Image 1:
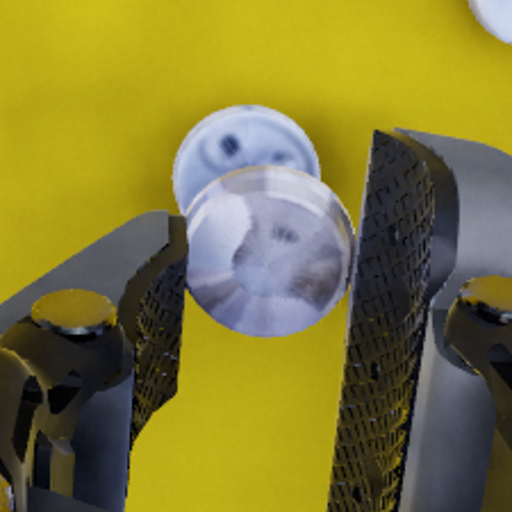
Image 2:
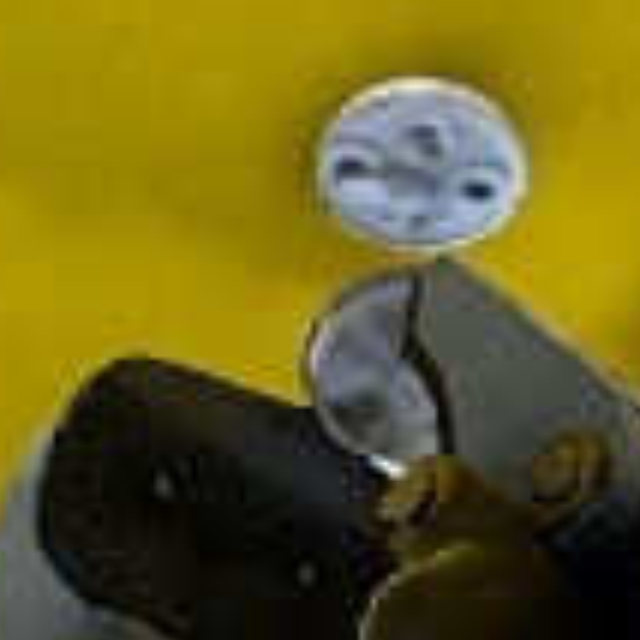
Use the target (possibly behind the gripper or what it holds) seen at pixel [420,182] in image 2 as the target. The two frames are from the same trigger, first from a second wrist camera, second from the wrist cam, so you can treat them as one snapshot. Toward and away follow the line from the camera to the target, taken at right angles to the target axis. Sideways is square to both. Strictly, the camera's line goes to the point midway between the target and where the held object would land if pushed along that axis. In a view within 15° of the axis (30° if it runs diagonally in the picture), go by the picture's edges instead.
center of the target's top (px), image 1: [247, 181]
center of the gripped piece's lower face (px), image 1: [266, 245]
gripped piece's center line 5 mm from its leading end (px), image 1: [266, 261]
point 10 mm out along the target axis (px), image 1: [256, 198]
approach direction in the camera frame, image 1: [-0.12, -0.22, 0.97]
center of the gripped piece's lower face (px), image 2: [419, 353]
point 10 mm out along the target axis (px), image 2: [420, 240]
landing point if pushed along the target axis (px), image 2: [421, 173]
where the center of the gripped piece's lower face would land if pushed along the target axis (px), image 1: [240, 186]
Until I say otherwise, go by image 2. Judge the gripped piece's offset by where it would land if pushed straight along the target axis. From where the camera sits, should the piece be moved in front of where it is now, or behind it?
behind
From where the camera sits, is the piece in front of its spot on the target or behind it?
in front
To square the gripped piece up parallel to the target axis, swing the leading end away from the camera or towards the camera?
towards
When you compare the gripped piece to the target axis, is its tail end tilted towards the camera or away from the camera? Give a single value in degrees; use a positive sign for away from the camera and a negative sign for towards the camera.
-10
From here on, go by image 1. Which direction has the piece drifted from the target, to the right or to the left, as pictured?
It has drifted to the left.
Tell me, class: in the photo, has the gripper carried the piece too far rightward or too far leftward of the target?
It has carried it too far leftward.
